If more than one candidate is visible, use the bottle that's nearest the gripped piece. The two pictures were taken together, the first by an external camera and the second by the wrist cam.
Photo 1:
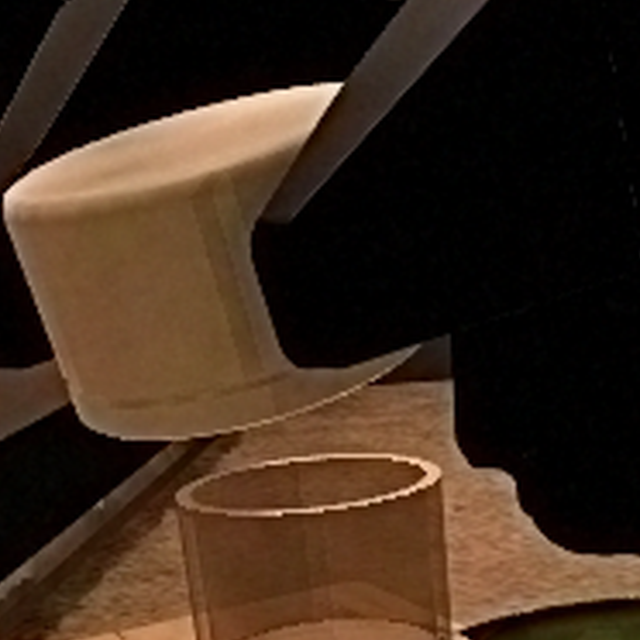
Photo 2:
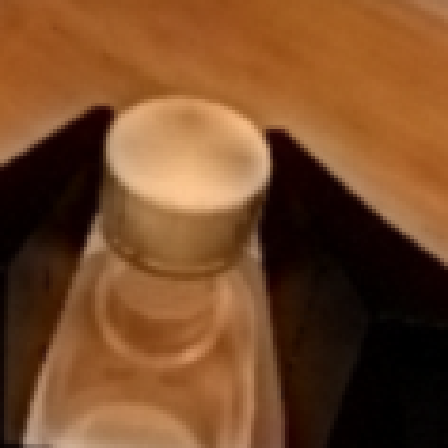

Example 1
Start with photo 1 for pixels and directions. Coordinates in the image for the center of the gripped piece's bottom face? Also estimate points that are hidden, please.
(256, 363)
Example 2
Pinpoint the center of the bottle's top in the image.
(308, 481)
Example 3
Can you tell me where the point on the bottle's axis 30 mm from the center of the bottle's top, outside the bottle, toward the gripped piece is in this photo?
(271, 131)
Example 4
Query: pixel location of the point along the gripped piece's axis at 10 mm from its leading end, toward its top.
(222, 249)
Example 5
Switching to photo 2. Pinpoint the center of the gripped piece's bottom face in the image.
(176, 217)
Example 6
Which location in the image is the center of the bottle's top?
(167, 263)
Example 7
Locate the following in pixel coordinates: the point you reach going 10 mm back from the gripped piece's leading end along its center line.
(182, 182)
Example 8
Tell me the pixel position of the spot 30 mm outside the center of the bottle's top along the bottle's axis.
(179, 189)
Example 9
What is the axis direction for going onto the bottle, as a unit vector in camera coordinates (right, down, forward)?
[-0.07, 0.62, 0.78]
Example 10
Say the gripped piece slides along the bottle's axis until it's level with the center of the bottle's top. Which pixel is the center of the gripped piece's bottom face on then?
(172, 244)
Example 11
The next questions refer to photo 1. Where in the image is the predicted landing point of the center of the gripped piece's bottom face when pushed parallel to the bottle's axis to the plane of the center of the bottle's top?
(271, 492)
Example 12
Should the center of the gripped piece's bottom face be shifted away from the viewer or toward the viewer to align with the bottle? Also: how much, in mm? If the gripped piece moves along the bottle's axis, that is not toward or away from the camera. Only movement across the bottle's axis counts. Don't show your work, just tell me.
away, 3 mm
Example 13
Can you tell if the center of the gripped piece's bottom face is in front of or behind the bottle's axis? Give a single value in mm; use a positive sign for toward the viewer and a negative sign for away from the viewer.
3
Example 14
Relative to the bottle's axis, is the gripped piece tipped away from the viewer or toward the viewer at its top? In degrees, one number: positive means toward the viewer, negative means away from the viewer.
11
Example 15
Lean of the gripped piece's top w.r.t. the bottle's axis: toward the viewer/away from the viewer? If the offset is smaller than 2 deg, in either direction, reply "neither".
toward
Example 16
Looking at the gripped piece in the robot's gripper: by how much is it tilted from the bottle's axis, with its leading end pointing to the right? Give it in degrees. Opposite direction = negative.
10
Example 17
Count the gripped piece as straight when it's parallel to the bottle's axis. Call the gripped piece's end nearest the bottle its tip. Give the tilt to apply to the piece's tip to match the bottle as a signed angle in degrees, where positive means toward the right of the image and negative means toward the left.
-10°
